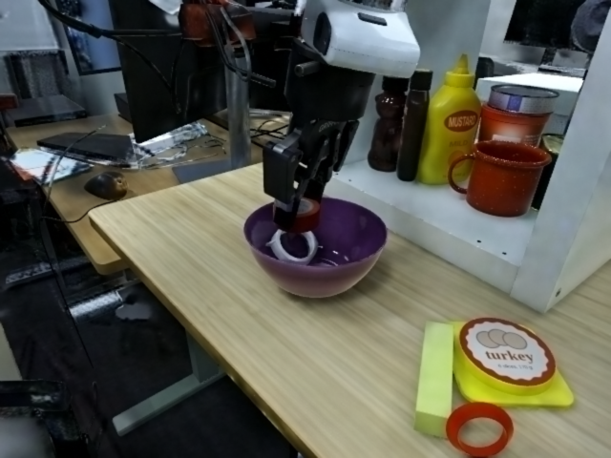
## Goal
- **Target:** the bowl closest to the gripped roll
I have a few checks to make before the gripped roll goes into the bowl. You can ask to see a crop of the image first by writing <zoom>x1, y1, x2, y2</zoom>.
<zoom>130, 30, 440, 340</zoom>
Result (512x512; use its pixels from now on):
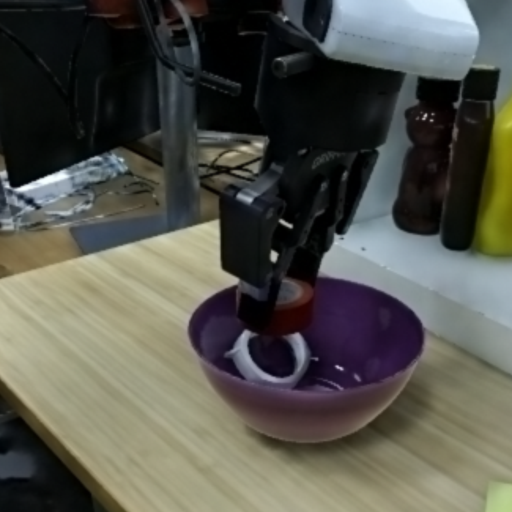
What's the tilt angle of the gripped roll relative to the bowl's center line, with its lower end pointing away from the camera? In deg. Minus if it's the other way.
1
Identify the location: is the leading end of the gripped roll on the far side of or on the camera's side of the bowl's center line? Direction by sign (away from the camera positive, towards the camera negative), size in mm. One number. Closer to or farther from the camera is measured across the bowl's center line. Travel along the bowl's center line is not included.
6.1
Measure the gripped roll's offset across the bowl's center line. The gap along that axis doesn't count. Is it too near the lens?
No
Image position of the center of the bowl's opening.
(306, 324)
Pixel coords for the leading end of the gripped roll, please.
(275, 317)
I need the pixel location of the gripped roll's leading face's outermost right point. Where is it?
(313, 317)
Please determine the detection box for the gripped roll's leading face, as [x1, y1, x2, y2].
[237, 299, 313, 336]
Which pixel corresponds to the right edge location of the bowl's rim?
(422, 328)
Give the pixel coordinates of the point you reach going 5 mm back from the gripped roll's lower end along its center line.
(275, 310)
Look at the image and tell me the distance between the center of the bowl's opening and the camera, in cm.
44.3 cm
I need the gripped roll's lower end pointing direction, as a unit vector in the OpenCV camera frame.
[-0.01, 0.87, 0.50]
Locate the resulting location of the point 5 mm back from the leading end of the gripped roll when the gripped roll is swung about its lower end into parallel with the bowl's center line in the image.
(275, 310)
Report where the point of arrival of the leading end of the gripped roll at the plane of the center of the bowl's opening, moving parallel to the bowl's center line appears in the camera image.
(275, 319)
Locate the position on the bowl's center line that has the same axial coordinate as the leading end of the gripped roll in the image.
(306, 322)
